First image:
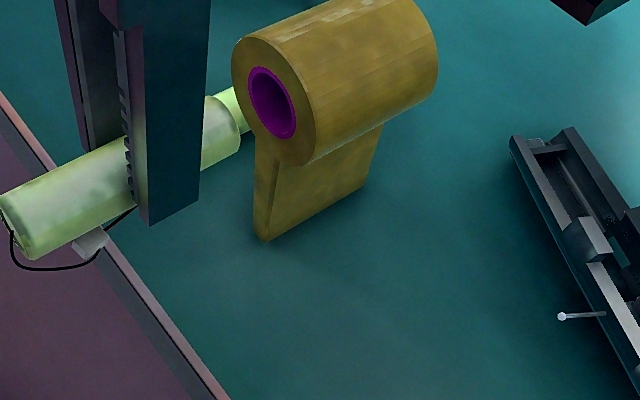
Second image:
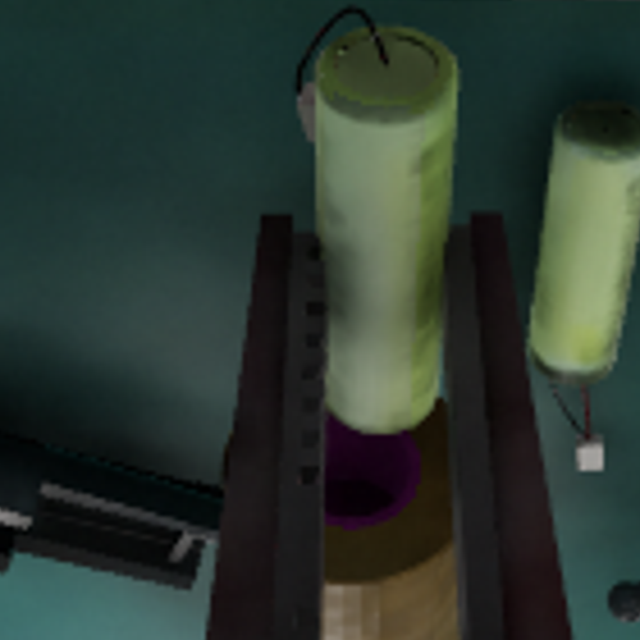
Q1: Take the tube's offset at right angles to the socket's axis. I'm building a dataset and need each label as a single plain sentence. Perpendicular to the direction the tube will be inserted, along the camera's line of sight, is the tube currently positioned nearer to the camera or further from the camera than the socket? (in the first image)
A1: It is positioned further from the camera.
